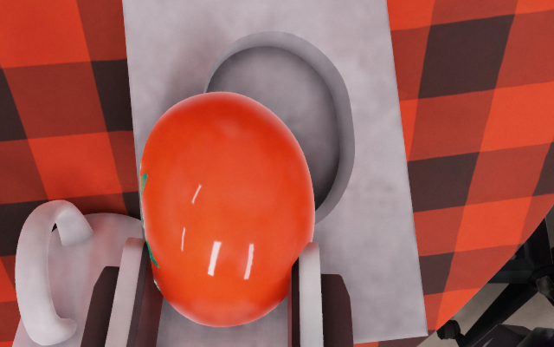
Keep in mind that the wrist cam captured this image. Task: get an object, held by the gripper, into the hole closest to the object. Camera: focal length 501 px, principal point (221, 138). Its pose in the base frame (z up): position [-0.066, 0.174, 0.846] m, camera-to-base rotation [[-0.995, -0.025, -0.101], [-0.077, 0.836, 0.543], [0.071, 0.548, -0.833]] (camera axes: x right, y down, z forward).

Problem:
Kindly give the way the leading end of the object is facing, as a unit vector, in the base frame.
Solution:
[-0.03, 0.41, -0.91]
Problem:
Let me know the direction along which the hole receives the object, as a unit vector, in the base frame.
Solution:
[-0.08, 0.61, -0.79]
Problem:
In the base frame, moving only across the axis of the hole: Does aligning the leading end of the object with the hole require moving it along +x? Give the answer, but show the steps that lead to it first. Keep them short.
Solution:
Move right ≈ 16.5 mm, along [-1.00, -0.06, 0.05]
Move down in the image ≈ -21.2 mm, along [-0.02, 0.79, 0.61]
x: 16.5 × -1.0 + -21.2 × -0.02 = -16.1 mm
Final answer: no
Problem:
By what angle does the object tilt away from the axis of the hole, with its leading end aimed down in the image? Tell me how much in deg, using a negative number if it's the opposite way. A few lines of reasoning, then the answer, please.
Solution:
Leading end at (225, 204)
20 mm back along its center line: (232, 230)
If it were straight, that would be at (228, 209)
The difference has a component of 21.0 px down in the image
At about 4.45 px/mm, that's 21.0 / 4.45 = 4.7 mm
Its rear end leans asin(4.7 / 20) = 14° that way, so its leading end points up in the image
Final answer: -14
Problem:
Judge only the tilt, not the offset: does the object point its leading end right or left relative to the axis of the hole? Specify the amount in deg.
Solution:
3 degrees left
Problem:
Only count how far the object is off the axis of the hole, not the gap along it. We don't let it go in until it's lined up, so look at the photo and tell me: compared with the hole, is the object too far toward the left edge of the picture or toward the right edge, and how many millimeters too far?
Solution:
Toward the left edge, 16.5 mm
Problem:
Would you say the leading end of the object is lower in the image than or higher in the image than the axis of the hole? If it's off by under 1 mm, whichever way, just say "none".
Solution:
lower
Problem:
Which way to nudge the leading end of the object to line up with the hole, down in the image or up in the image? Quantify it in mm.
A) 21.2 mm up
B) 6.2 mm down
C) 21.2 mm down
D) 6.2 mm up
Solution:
A
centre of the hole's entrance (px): (278, 131)
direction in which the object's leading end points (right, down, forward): [-0.07, -0.16, 0.98]
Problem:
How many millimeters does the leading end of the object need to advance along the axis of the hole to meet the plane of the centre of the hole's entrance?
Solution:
Can't tell exactly from nearly end-on: probably 9 to 26 mm. A side view would help.
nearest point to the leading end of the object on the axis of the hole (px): (286, 125)
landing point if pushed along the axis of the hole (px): (223, 201)
